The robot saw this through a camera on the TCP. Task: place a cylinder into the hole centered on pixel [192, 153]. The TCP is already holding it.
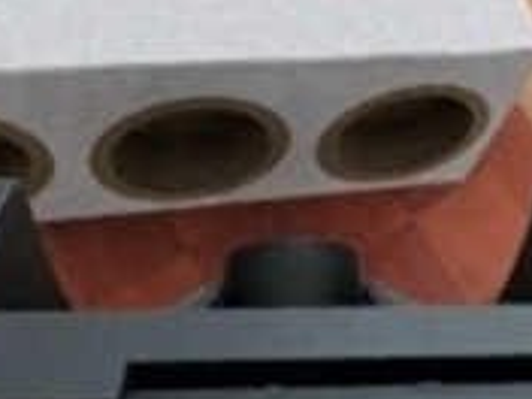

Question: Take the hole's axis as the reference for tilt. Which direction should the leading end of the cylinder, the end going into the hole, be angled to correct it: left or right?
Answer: left
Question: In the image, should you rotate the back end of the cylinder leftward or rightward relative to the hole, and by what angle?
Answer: Rightward, 10°
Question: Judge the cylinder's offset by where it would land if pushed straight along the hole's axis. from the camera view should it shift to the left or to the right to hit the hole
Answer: to the left
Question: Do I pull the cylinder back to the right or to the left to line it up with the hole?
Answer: left
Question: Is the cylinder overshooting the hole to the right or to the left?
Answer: right
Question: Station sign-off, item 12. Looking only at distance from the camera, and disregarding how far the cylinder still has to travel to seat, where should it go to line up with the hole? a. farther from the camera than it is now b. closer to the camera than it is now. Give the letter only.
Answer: b
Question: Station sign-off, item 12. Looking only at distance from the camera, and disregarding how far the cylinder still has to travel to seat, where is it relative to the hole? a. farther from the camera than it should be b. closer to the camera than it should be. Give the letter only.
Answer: a
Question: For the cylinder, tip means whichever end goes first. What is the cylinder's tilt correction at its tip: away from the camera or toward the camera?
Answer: The tip needs 6° away from the camera.
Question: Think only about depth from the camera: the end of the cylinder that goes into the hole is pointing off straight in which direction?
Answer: Toward the camera
